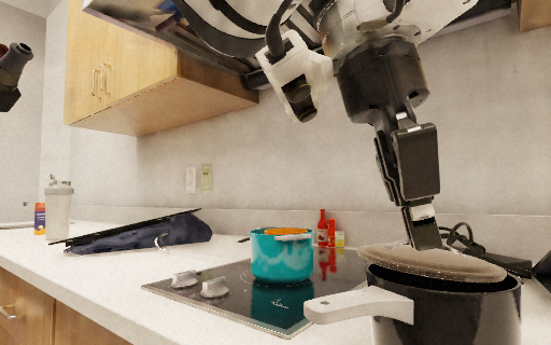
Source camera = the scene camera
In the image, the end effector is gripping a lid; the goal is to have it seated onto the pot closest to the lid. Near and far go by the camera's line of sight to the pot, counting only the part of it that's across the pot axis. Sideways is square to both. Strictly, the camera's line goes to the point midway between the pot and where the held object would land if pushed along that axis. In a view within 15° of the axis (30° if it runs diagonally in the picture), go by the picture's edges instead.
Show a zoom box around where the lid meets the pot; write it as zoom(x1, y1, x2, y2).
zoom(231, 25, 551, 345)
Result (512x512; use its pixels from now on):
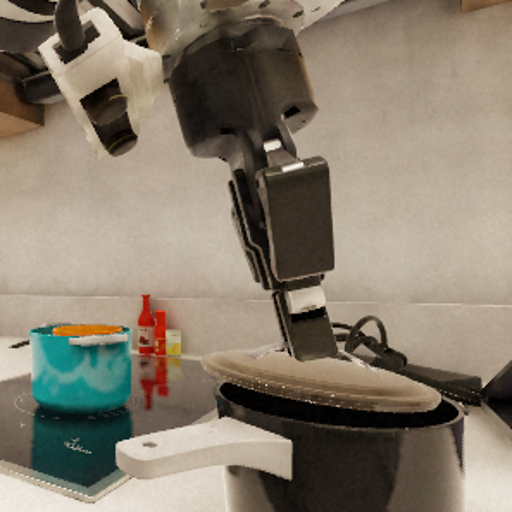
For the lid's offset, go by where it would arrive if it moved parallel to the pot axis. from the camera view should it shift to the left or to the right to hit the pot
to the right
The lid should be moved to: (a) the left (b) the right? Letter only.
b
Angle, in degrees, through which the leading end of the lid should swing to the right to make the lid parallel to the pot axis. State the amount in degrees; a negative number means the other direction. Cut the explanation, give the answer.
+5.3
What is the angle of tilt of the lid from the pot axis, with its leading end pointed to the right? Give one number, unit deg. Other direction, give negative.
-5.3
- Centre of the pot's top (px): [326, 395]
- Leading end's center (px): [308, 380]
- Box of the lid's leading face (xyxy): [202, 359, 437, 412]
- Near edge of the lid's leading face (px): [308, 402]
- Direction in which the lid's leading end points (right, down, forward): [-0.08, 0.99, -0.07]
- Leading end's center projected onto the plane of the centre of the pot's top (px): [309, 394]
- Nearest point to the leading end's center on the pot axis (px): [325, 381]
